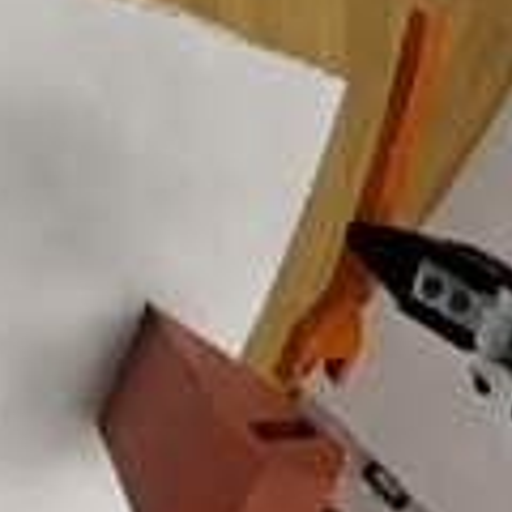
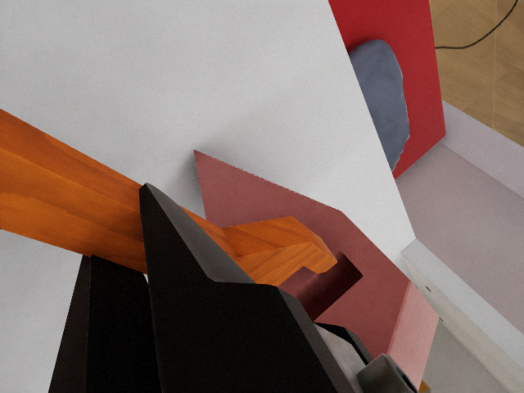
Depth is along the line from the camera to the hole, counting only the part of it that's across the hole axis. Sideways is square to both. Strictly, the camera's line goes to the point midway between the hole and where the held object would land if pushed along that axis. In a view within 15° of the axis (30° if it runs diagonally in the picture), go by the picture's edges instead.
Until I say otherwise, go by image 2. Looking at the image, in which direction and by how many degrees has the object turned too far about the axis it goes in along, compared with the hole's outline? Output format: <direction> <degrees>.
clockwise 5
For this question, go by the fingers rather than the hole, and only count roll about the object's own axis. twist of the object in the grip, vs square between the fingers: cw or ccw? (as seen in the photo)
cw
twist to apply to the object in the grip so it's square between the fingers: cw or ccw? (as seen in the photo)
ccw
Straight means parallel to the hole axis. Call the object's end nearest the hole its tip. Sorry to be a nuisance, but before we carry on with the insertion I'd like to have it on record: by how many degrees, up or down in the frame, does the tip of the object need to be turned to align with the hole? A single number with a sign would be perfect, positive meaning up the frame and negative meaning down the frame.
-2°
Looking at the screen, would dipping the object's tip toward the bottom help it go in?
Yes
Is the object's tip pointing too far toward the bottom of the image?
No
